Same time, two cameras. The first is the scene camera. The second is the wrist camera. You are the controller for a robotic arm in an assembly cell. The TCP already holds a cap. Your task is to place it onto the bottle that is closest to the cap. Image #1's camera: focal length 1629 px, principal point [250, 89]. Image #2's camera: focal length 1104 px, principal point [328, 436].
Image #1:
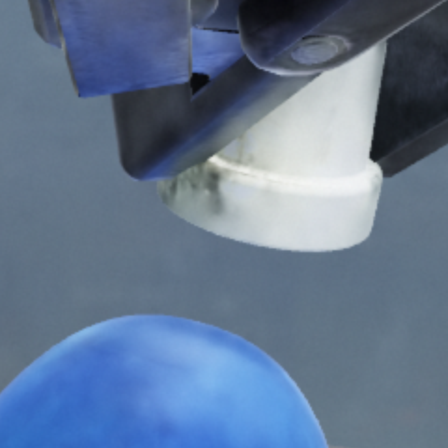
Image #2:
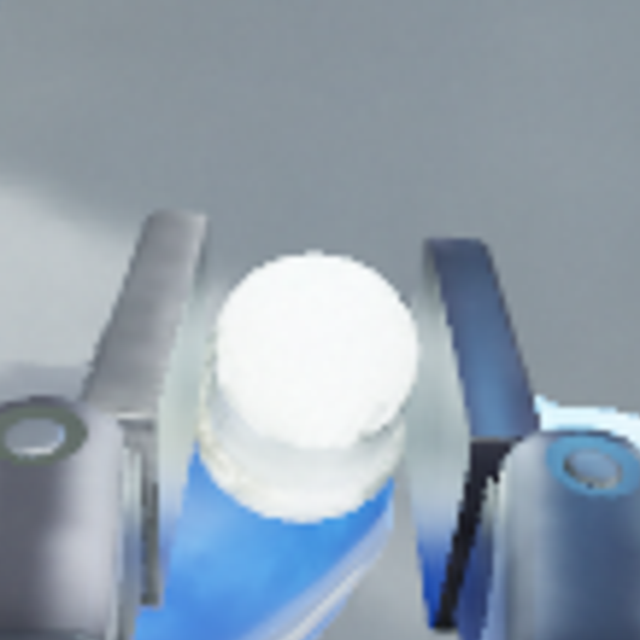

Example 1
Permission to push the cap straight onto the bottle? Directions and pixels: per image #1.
No. Tilt the cap's upper end 5° further from the camera, pivoting on its lower end. Shift the cap 7.5 mm to the left and 9.0 mm nearer to the camera. Then guide it straight on.
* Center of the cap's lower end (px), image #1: [263, 208]
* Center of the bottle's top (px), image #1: [172, 332]
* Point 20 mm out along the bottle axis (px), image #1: [204, 162]
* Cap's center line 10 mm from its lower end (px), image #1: [280, 128]
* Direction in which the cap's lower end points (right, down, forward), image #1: [-0.19, 0.95, 0.26]
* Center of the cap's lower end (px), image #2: [301, 412]
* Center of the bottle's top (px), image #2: [200, 467]
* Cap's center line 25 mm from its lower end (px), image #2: [317, 348]
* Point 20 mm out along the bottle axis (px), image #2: [202, 418]
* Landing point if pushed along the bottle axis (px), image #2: [291, 445]
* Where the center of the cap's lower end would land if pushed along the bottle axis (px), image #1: [241, 319]
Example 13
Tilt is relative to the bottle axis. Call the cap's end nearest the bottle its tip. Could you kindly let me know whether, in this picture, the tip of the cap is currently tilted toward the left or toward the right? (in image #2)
The tip is tilted toward the right.
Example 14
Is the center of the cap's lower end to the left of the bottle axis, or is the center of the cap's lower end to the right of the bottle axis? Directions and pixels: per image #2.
Right
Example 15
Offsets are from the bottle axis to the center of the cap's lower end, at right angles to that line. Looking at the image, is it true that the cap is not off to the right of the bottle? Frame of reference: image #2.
No
